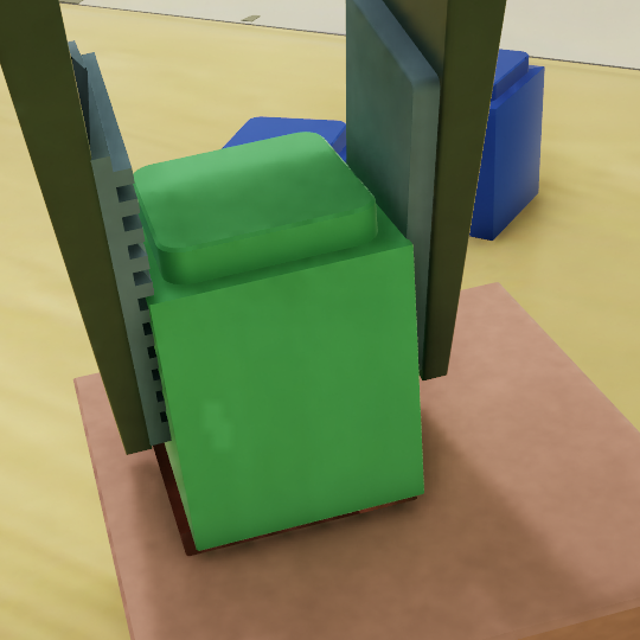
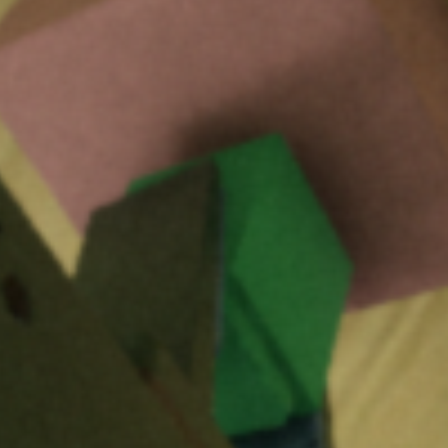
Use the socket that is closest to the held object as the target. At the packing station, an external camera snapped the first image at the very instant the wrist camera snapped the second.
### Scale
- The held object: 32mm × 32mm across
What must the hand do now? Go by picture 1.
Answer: Move the held object 1.5 mm left and 0.9 mm to the far side. Then guide it straight in.
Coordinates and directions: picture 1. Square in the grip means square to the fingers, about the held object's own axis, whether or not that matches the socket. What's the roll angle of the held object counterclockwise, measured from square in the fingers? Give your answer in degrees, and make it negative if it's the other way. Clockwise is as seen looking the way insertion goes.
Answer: 0
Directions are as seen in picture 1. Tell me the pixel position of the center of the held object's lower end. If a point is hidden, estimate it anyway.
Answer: (281, 453)
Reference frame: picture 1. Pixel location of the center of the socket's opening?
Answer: (271, 455)
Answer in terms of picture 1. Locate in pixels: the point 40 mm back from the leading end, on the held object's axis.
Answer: (248, 208)
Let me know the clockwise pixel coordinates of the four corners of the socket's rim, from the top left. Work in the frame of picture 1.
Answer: (144, 417), (341, 371), (418, 499), (186, 556)
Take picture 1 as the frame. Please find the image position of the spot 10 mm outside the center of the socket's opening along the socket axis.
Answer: (265, 401)
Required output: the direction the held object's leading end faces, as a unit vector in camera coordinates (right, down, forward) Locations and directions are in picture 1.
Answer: [0.14, 0.83, 0.54]
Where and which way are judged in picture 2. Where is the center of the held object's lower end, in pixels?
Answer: (242, 223)
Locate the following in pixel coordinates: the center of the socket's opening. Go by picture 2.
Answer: (241, 227)
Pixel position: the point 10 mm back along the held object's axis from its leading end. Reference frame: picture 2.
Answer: (230, 256)
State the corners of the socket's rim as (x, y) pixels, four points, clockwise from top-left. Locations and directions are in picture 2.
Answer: (126, 185), (278, 131), (355, 270), (208, 312)
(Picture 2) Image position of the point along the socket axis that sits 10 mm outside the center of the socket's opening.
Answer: (229, 259)
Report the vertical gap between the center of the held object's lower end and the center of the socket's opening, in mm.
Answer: 0.8 mm
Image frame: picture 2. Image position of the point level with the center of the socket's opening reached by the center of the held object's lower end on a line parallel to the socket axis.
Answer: (243, 220)
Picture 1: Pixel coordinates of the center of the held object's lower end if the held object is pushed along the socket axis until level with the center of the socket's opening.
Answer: (281, 457)
